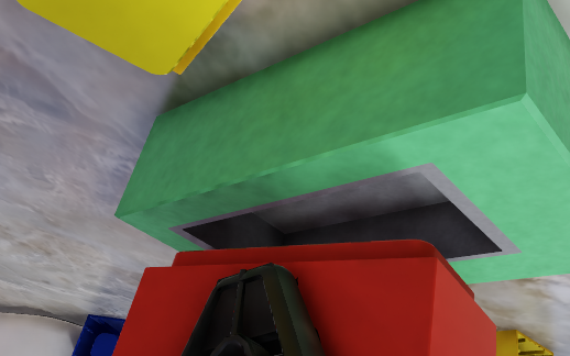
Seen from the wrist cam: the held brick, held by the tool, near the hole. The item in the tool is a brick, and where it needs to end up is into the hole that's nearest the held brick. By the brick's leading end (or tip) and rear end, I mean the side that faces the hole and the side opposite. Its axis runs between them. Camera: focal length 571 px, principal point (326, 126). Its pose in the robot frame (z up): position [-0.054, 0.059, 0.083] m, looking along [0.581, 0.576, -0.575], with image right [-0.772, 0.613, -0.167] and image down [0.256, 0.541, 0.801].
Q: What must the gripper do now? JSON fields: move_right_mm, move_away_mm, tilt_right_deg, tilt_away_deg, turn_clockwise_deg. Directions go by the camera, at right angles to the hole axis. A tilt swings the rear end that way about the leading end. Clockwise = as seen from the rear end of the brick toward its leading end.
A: {"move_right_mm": 1.5, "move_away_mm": 4.2, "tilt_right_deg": 1, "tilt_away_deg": -1, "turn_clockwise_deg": -9}
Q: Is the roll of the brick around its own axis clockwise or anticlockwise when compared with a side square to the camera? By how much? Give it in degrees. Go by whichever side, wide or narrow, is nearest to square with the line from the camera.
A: anticlockwise, 34.4°
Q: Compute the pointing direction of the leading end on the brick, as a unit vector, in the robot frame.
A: [-0.03, -0.01, -1.00]
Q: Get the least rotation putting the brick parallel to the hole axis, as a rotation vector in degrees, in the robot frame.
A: [0, -2, 0]
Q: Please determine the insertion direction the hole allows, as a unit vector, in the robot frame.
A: [0.00, 0.00, -1.00]
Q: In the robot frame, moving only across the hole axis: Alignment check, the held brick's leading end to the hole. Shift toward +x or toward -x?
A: +x
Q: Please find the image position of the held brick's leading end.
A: (316, 272)
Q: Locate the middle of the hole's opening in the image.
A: (330, 239)
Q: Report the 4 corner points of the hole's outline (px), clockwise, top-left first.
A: (181, 229), (419, 171), (503, 251), (273, 282)
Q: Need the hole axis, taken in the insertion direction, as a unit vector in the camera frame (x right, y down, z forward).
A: [0.17, -0.80, 0.57]
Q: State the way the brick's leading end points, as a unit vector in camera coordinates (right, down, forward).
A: [0.18, -0.81, 0.56]
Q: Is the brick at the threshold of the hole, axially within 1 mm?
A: no
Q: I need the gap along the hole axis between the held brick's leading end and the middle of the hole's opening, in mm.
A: 10 mm
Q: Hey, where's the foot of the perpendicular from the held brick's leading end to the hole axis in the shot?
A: (322, 281)
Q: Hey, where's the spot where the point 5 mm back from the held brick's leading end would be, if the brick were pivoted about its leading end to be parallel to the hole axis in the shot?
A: (312, 296)
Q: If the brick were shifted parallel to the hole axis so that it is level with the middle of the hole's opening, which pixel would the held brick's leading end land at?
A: (324, 230)
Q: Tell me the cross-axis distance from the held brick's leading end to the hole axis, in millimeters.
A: 4 mm
